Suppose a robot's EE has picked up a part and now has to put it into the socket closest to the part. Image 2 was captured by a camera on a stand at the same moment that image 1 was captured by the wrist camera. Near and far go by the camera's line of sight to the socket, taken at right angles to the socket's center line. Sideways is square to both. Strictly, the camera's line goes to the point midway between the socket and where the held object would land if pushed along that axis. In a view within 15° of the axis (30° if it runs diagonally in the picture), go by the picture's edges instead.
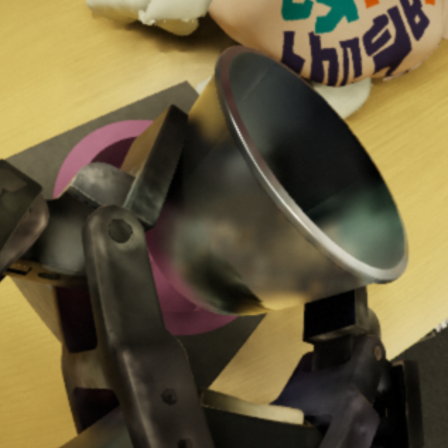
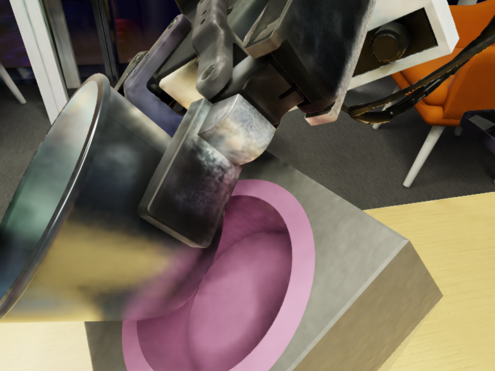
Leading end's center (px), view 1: (209, 239)
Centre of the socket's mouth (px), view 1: (172, 216)
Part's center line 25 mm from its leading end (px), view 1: (260, 202)
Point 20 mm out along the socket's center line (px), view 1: (197, 192)
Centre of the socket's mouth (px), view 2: (207, 276)
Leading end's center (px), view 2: (178, 240)
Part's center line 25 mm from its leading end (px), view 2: (118, 218)
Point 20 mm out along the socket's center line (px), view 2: (170, 253)
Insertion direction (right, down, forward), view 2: [0.56, 0.55, 0.62]
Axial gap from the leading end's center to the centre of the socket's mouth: 10.4 mm
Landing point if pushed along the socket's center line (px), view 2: (195, 251)
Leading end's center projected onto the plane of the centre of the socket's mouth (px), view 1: (195, 249)

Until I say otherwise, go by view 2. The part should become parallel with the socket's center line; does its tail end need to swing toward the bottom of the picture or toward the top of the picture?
Up

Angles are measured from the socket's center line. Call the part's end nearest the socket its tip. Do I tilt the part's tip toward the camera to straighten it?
No.

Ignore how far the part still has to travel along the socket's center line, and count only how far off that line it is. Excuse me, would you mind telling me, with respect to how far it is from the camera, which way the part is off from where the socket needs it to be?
Too far from the camera

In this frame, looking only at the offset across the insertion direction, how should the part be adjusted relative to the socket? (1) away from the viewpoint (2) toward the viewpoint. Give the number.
2

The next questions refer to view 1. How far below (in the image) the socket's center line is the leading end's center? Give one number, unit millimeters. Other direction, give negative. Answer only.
+14.7

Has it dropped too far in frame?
Yes
